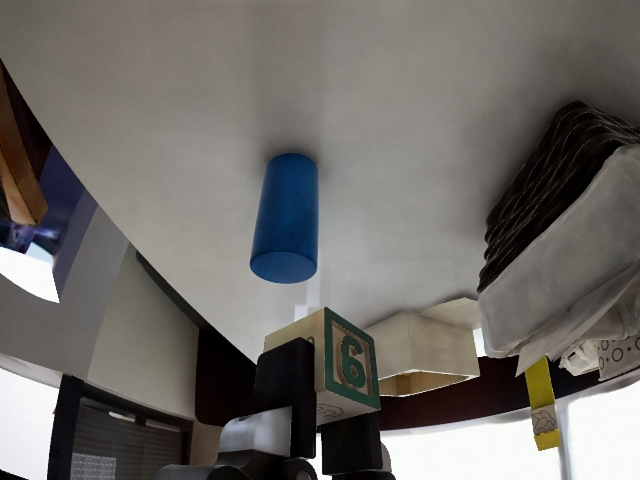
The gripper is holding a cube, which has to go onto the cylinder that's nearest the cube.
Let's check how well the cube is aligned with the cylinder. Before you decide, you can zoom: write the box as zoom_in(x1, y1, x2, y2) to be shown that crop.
zoom_in(180, 240, 420, 480)
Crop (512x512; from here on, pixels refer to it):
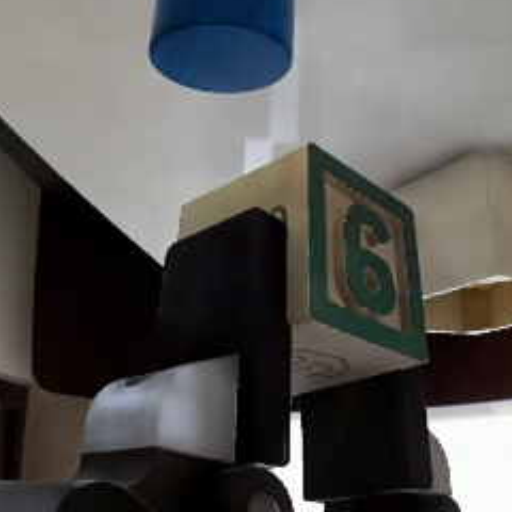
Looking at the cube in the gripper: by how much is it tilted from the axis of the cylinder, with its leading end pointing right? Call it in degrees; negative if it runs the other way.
1
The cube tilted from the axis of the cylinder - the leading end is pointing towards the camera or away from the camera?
away
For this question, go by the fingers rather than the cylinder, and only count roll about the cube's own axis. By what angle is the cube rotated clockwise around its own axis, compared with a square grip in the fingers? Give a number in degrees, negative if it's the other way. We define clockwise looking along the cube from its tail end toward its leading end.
0
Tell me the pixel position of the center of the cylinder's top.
[220, 62]
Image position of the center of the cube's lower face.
[298, 207]
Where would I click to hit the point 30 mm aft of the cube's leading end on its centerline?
[298, 364]
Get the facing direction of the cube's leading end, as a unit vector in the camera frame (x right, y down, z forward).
[0.00, -0.67, 0.74]
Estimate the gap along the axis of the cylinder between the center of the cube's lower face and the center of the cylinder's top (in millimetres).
29.5 mm
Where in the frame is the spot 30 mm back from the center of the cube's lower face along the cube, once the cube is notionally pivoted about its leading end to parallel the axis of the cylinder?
[297, 372]
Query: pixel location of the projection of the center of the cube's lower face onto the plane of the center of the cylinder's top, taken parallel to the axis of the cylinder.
[299, 67]
